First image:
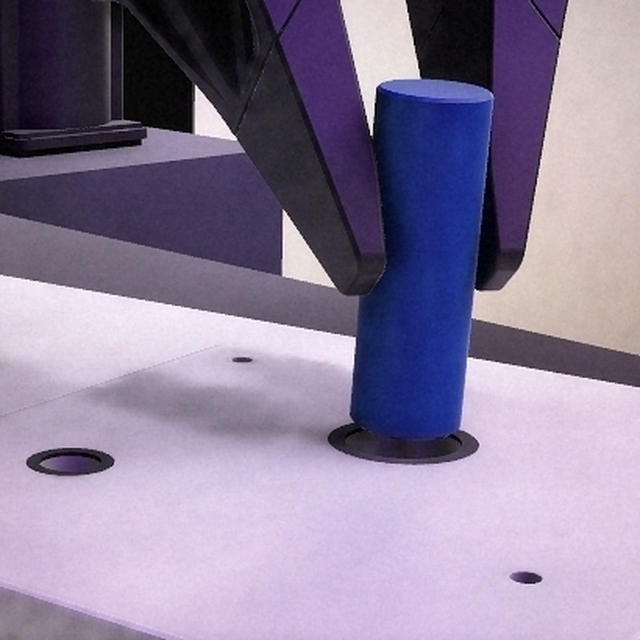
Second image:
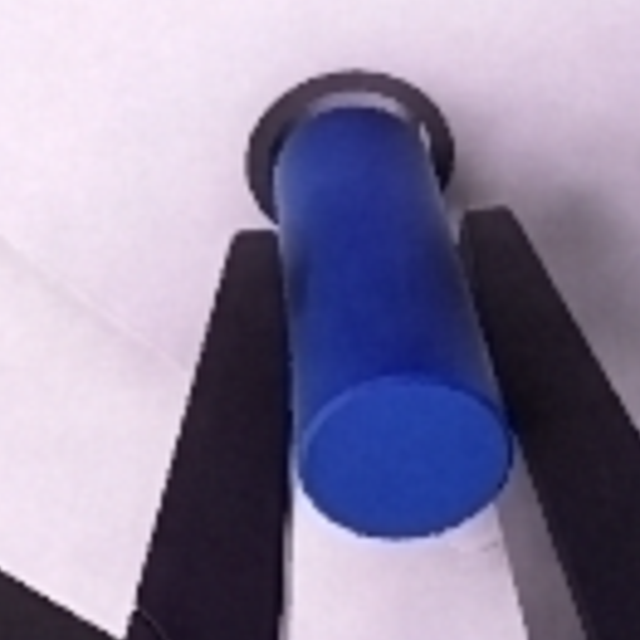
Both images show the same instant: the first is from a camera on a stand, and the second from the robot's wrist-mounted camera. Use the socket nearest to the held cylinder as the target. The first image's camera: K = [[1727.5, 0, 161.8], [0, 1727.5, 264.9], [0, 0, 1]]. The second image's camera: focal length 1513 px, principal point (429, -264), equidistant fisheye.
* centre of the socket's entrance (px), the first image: (402, 440)
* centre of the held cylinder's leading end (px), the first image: (404, 421)
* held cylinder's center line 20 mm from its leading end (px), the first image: (416, 290)
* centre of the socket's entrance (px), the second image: (350, 162)
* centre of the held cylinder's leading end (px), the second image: (353, 173)
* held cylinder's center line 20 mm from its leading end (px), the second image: (370, 271)
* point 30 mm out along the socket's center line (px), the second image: (387, 334)
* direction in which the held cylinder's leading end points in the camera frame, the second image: [-0.13, -0.18, 0.98]
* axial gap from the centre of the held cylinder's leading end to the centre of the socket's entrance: 3.1 mm
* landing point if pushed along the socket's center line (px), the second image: (350, 158)
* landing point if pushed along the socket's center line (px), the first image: (404, 441)

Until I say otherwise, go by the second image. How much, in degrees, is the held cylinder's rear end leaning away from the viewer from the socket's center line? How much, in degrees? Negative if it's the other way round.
-5

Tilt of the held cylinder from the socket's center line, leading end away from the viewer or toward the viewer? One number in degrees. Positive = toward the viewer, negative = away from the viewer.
-5
